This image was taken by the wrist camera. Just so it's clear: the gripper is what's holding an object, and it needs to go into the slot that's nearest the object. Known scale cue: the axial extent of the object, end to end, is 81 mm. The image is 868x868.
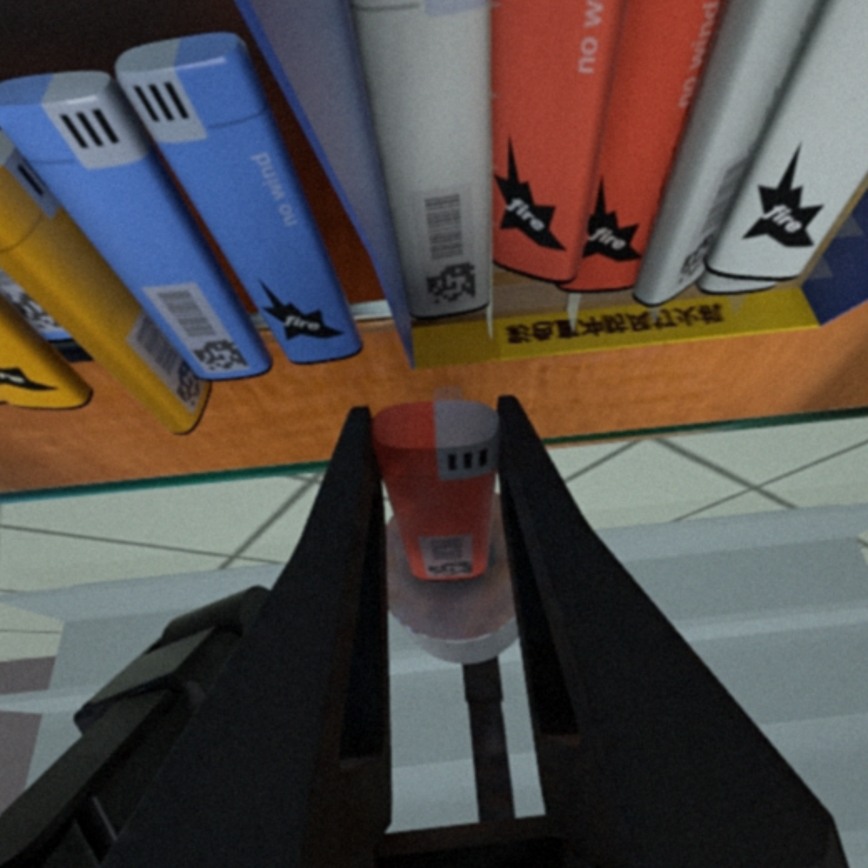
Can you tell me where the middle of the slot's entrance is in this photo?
[456, 557]
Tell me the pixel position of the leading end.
[449, 564]
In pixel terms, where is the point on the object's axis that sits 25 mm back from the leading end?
[446, 535]
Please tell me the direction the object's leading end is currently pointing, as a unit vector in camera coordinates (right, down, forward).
[-0.01, 0.44, 0.90]
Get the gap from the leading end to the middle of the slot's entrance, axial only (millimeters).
1
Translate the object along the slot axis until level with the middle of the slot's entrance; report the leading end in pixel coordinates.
[449, 565]
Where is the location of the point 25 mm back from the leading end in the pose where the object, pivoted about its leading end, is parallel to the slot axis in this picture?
[441, 536]
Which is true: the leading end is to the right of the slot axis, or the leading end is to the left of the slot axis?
Left
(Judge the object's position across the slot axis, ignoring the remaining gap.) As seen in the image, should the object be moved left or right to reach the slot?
Right
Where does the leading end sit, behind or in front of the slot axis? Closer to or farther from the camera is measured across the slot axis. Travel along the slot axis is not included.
In front
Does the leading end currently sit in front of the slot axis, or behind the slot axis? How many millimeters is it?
2 mm in front
